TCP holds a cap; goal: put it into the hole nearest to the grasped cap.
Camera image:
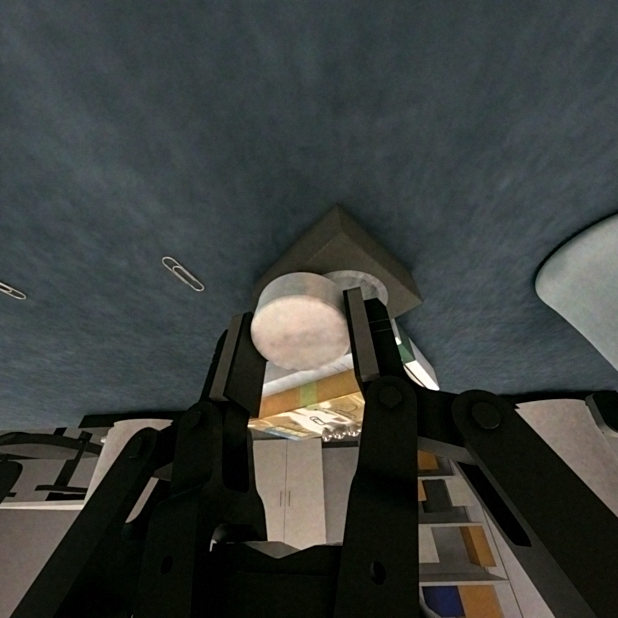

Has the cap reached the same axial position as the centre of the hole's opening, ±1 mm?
No
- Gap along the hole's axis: 17 mm
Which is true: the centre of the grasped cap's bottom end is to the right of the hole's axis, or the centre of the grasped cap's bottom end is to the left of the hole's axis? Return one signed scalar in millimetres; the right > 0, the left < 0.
-18
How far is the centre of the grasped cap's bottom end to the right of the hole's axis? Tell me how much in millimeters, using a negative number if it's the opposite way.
-18
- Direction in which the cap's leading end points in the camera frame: [0.05, -0.60, 0.80]
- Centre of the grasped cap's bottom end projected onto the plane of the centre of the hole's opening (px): (303, 285)
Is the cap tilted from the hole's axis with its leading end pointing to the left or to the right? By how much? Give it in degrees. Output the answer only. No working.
3° right
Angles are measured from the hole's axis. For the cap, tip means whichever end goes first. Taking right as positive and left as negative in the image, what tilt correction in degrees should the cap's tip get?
-3°
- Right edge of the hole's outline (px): (380, 302)
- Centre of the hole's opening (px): (341, 305)
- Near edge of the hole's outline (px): (341, 276)
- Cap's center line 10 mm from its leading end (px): (302, 327)
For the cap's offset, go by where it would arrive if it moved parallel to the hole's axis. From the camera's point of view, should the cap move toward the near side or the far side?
Toward the far side.
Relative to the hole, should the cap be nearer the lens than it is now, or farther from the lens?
Farther
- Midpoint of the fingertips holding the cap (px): (301, 324)
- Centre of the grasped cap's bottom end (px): (303, 312)
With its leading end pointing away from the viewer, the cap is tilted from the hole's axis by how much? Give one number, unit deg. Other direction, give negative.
14
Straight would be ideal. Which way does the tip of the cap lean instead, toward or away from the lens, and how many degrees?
Away from the lens, 14°
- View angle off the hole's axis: 50°
